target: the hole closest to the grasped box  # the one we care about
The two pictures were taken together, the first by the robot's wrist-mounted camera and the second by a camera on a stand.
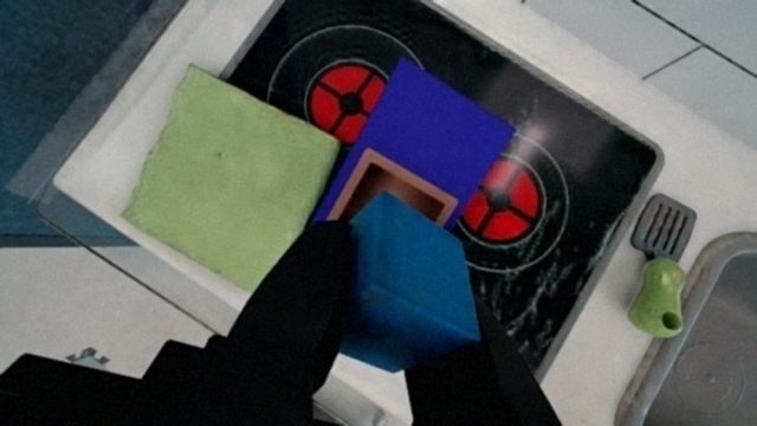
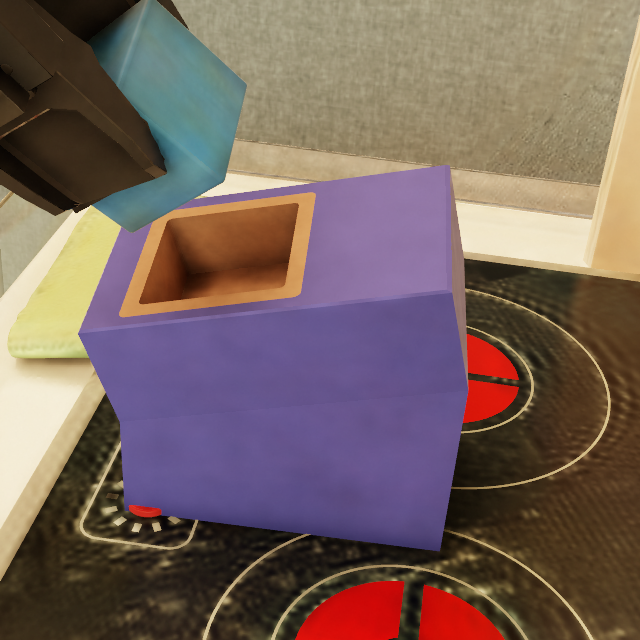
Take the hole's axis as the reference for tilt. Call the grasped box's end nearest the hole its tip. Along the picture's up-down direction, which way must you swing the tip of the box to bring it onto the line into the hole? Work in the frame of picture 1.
Downward
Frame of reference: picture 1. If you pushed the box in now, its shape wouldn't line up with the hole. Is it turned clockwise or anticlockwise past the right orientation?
It's turned clockwise past it.
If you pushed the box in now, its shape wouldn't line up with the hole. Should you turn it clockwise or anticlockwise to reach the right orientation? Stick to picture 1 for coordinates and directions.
Turn it anticlockwise.
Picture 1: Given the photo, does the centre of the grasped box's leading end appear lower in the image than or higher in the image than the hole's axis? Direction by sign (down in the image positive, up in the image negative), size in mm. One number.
0
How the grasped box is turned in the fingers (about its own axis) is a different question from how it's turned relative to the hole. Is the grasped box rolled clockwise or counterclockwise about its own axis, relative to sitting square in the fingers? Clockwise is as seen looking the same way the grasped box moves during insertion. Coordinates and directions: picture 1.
clockwise
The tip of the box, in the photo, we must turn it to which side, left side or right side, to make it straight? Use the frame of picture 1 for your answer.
left
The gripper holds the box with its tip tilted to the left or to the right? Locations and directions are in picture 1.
The tip is tilted to the right.
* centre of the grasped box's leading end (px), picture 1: x=391, y=242
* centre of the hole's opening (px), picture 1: x=386, y=221
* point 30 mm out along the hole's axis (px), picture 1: x=390, y=246
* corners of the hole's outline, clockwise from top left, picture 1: x=370, y=160, x=446, y=205, x=401, y=275, x=328, y=236
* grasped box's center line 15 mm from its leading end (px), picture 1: x=388, y=285
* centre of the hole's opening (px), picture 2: x=222, y=251
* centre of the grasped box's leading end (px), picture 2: x=190, y=159
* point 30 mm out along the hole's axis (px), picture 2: x=185, y=141
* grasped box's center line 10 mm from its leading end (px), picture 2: x=156, y=132
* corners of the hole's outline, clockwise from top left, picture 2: x=167, y=219, x=300, y=201, x=284, y=288, x=137, y=304
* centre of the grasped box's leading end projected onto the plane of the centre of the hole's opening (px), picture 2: x=221, y=252
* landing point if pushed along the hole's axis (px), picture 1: x=387, y=221
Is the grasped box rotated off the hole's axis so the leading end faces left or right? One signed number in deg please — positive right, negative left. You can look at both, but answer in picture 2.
29.9
